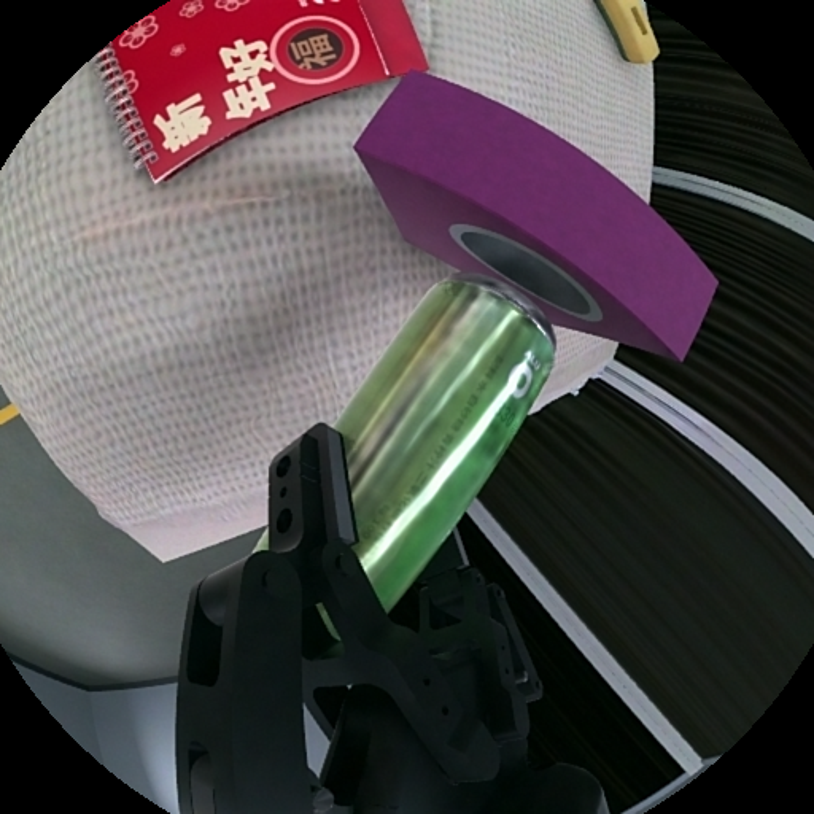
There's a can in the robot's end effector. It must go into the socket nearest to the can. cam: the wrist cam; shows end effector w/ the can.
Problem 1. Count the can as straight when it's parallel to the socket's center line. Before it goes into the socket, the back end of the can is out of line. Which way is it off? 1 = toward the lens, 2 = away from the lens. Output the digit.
1

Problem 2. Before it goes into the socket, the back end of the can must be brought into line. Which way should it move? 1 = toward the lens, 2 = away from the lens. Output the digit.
2

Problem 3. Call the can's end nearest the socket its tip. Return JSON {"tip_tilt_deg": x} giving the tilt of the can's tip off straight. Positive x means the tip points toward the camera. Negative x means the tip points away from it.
{"tip_tilt_deg": -24}
